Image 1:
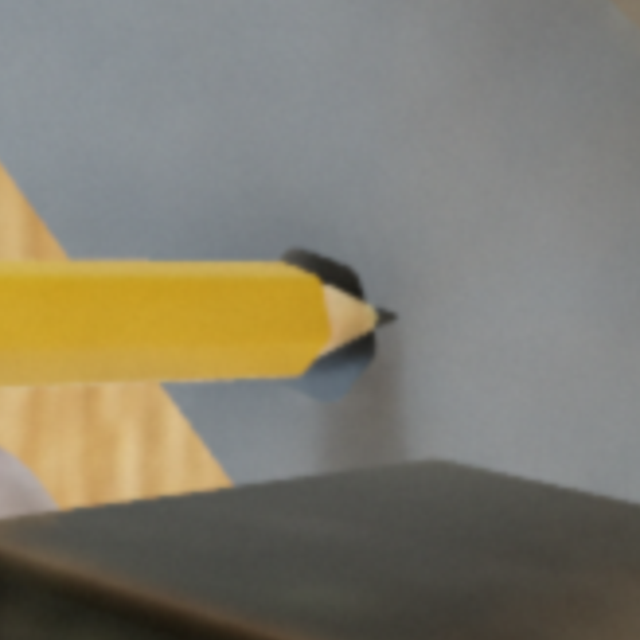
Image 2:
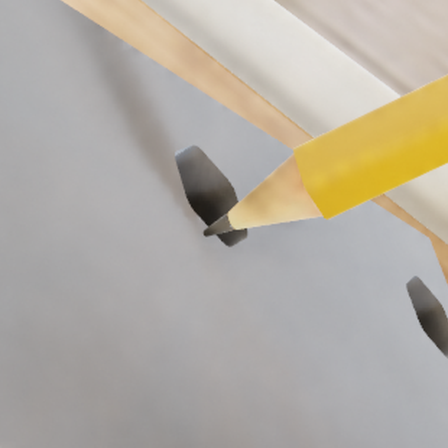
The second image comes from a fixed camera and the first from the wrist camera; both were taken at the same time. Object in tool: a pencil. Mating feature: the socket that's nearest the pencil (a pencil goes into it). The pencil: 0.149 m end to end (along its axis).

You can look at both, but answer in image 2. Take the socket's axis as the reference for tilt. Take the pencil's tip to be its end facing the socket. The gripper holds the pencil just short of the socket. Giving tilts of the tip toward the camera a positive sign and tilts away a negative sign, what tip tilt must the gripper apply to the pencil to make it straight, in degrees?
-4°
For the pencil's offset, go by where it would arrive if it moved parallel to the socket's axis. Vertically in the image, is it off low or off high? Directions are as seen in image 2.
Low
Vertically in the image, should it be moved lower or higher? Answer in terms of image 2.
Higher
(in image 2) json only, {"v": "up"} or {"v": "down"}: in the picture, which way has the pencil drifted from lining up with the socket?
{"v": "down"}
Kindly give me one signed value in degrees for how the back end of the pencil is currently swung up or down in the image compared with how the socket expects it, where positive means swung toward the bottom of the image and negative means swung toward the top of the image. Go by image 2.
+5°
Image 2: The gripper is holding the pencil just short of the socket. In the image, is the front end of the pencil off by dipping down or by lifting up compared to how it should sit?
up
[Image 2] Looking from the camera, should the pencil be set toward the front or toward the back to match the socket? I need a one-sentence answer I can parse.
It should be set toward the back.
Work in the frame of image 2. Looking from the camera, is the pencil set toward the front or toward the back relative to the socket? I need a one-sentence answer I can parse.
It is set toward the front.
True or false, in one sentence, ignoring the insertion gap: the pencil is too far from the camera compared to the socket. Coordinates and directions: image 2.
False, it is not too far from the camera.
